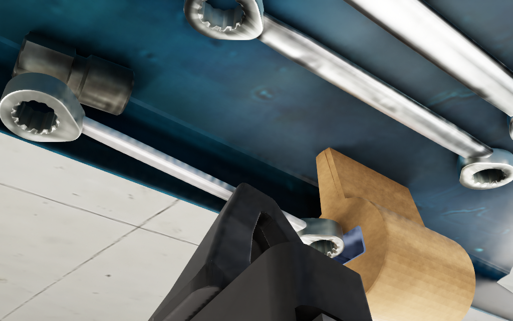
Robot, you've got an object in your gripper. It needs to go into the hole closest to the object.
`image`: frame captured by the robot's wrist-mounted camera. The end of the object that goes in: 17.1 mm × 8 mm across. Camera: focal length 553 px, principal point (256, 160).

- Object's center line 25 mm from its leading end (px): (287, 224)

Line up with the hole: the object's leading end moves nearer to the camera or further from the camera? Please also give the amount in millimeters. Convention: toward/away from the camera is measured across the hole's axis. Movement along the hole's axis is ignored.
Nearer, 2.0 mm

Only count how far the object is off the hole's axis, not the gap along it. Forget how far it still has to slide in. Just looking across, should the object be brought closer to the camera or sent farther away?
closer

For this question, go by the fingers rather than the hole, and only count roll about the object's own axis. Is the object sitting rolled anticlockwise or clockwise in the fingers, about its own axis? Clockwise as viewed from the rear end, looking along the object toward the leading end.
Clockwise
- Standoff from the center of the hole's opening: 1.2 mm
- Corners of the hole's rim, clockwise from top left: (321, 249), (358, 226), (364, 251), (325, 274)
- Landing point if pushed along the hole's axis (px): (339, 248)
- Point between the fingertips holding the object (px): (252, 202)
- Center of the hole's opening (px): (342, 250)
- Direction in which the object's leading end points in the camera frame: [0.78, 0.40, 0.48]

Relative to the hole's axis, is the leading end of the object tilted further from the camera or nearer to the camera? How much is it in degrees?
Nearer, 3°
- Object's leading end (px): (336, 247)
